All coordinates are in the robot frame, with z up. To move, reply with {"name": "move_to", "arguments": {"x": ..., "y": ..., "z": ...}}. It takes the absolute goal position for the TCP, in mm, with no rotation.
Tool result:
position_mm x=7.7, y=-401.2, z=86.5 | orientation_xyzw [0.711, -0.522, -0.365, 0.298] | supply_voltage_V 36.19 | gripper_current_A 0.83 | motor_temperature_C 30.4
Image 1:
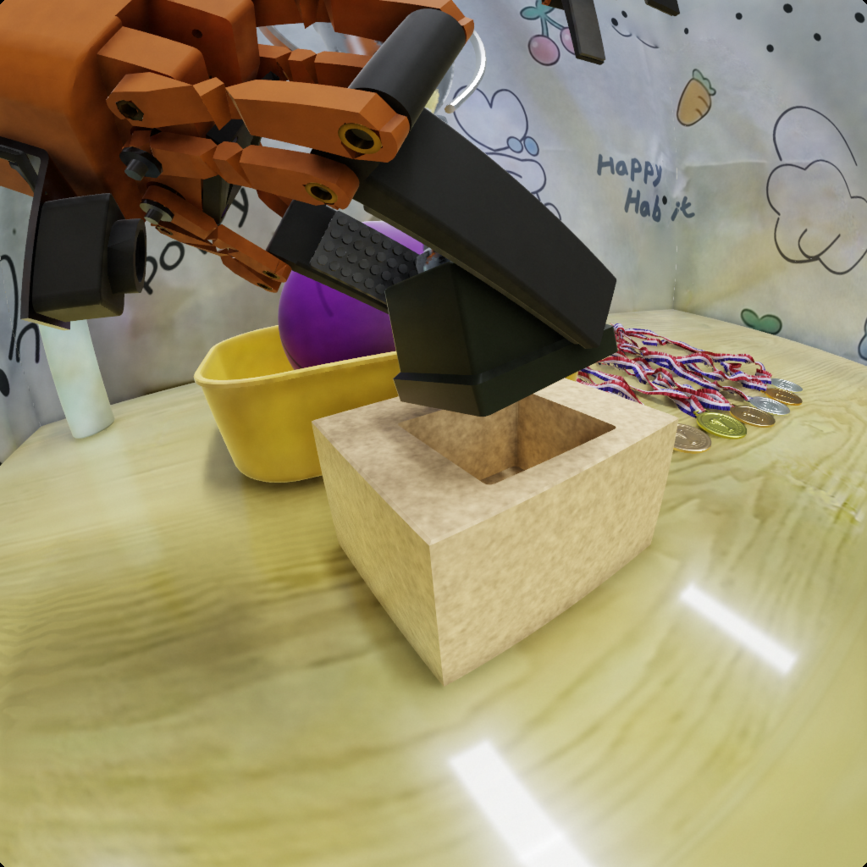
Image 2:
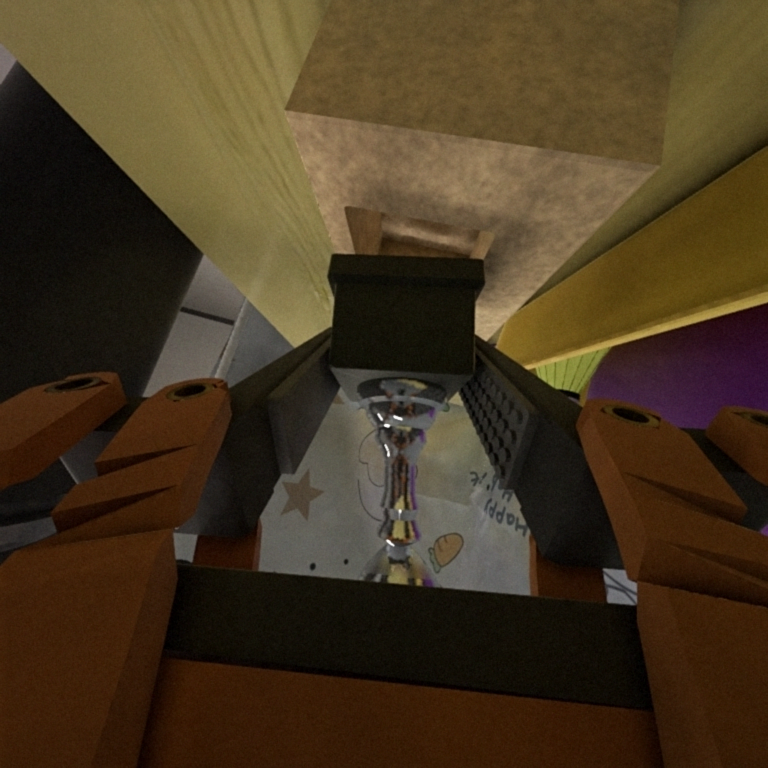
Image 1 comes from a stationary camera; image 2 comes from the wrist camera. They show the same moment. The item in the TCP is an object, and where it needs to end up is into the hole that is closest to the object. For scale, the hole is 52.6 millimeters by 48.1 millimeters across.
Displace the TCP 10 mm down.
{"name": "move_to", "arguments": {"x": 7.7, "y": -401.2, "z": 76.5}}

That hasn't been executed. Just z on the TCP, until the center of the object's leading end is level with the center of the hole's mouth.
{"name": "move_to", "arguments": {"x": 7.7, "y": -401.2, "z": 70.3}}
